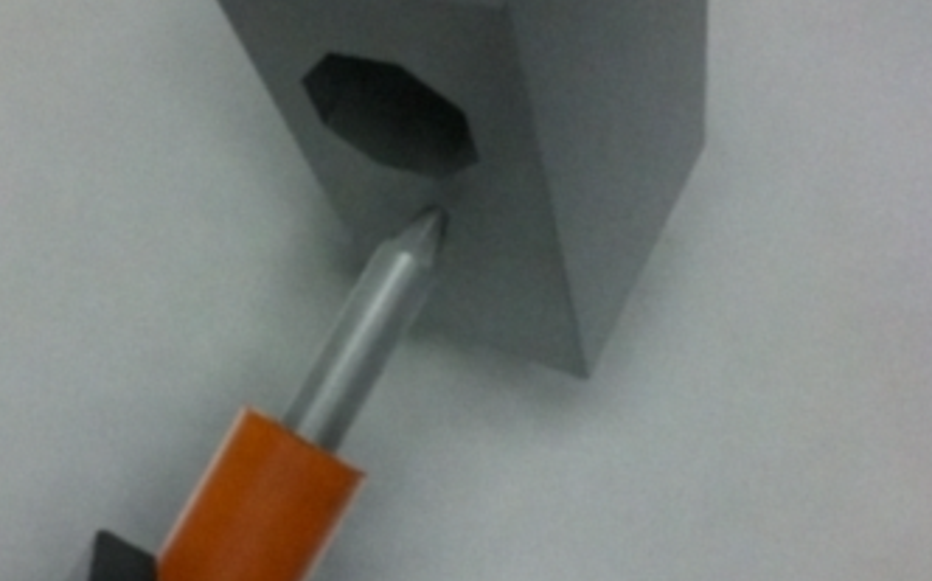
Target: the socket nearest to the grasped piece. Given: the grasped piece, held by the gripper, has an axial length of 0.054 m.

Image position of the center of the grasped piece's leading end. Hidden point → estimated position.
(439, 208)
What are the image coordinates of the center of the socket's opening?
(388, 119)
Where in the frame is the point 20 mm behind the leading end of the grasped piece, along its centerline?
(336, 385)
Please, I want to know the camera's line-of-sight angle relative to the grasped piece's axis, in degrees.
77
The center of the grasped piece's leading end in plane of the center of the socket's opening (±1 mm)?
yes
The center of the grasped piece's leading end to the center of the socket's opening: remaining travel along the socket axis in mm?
0.9 mm
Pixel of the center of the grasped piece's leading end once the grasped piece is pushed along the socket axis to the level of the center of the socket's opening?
(443, 200)
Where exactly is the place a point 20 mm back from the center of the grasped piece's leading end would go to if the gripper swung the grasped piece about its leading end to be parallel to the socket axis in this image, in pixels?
(343, 382)
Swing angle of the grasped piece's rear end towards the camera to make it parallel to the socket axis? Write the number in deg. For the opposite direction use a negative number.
12
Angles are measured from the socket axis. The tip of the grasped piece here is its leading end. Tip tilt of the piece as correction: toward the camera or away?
As correction, the tip should be tilted 12° away from the camera.
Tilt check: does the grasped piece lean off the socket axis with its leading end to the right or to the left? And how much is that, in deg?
1° right
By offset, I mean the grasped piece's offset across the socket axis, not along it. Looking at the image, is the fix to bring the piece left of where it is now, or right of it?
The fix is to bring it left.
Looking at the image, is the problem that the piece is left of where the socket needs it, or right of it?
It's right of it.
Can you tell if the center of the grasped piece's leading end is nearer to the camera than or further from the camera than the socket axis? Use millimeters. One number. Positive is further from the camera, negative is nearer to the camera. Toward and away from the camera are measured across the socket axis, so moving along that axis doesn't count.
9.1
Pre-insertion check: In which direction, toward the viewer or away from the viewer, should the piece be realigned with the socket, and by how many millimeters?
Toward the viewer, 9.1 mm
